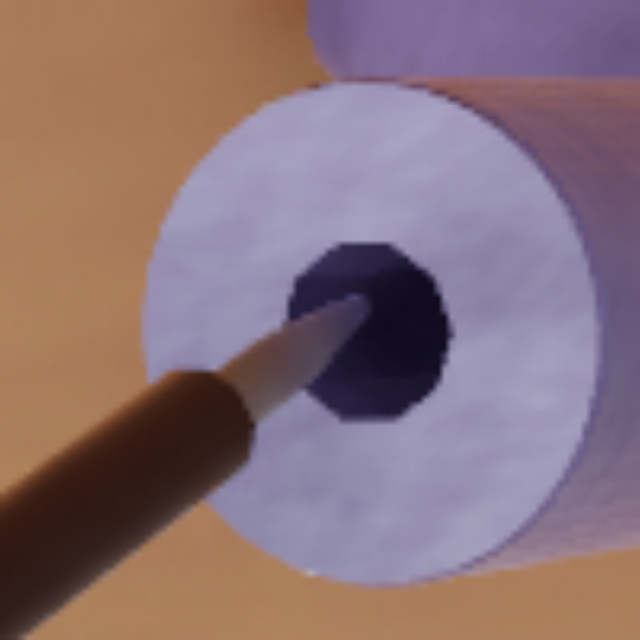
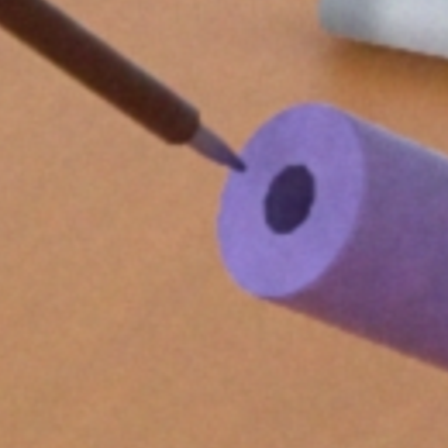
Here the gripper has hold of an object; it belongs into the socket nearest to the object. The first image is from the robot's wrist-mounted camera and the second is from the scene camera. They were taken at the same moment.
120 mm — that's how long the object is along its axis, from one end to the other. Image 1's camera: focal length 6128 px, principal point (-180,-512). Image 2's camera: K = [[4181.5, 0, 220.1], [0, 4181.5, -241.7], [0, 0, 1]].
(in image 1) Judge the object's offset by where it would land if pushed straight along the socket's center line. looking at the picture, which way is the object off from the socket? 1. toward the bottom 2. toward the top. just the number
2
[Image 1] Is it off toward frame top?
Yes
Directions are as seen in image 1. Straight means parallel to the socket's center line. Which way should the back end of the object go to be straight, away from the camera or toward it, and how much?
Toward the camera, 5 degrees.
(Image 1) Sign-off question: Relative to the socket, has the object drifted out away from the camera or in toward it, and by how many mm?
In toward the camera, 1.9 mm
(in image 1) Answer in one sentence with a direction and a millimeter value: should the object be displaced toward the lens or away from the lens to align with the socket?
It should be displaced 1.9 mm away from the lens.
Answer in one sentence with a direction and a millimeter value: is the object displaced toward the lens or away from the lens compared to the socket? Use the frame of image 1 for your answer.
It is displaced 1.9 mm toward the lens.
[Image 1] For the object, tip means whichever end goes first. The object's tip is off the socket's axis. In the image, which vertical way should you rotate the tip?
Down
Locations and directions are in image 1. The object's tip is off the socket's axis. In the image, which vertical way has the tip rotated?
Up
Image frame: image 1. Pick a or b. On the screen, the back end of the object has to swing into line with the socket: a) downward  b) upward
b
